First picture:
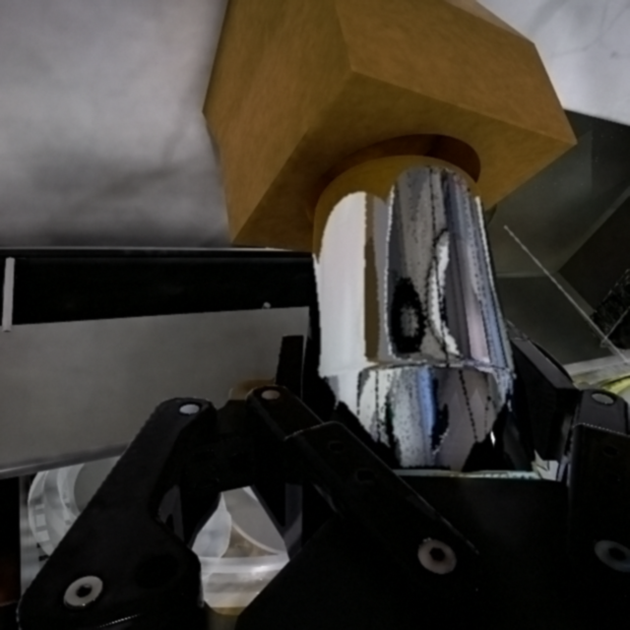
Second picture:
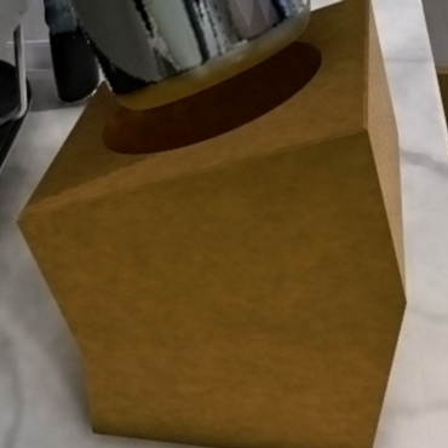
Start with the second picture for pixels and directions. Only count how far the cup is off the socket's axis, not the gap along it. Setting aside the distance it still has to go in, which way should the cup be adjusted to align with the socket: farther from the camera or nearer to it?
Nearer

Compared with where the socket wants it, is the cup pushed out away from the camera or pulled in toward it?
Pushed out

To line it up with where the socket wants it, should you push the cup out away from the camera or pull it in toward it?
Pull in

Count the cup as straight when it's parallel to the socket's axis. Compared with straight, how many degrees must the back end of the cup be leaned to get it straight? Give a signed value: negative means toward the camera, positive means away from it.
-10°

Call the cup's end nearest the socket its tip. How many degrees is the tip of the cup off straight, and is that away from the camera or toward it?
10°, toward the camera

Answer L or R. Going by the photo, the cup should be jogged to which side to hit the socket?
L

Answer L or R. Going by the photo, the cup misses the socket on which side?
R

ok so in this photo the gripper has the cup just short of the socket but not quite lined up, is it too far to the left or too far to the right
too far to the right

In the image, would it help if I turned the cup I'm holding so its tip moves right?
No
